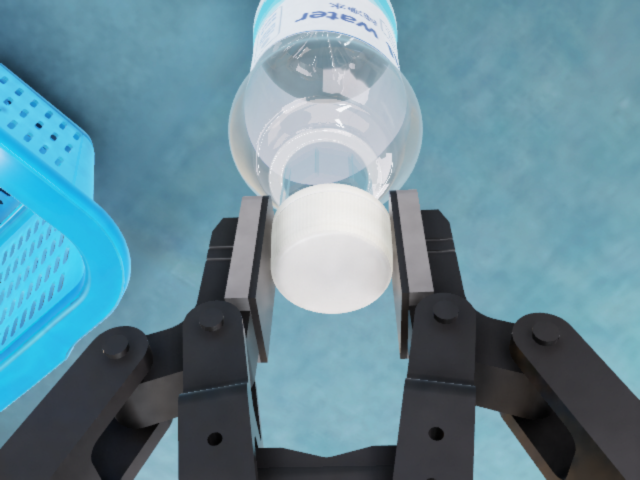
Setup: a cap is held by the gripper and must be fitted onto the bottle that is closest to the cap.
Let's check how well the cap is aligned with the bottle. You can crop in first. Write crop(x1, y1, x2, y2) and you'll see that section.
crop(210, 90, 420, 300)
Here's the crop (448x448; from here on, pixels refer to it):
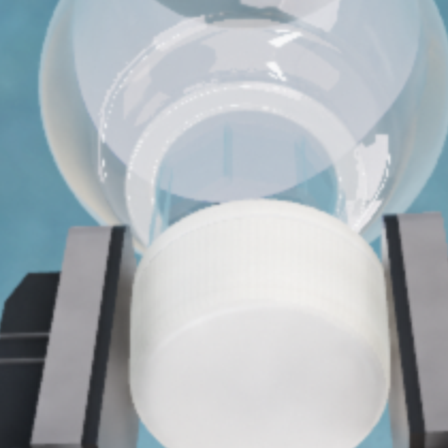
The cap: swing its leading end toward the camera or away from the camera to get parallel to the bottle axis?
away
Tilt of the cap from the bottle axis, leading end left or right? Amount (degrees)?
1 deg right
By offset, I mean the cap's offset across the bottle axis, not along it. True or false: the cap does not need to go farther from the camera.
True
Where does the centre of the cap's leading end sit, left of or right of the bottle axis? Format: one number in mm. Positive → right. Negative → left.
1.5
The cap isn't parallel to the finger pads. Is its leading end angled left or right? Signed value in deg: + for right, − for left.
0
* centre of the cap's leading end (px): [260, 298]
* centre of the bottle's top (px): [247, 265]
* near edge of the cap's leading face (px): [259, 196]
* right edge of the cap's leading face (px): [388, 297]
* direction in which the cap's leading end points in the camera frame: [0.02, -0.68, 0.74]
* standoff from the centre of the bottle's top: 3.2 mm
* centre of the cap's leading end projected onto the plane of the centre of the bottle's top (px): [259, 283]
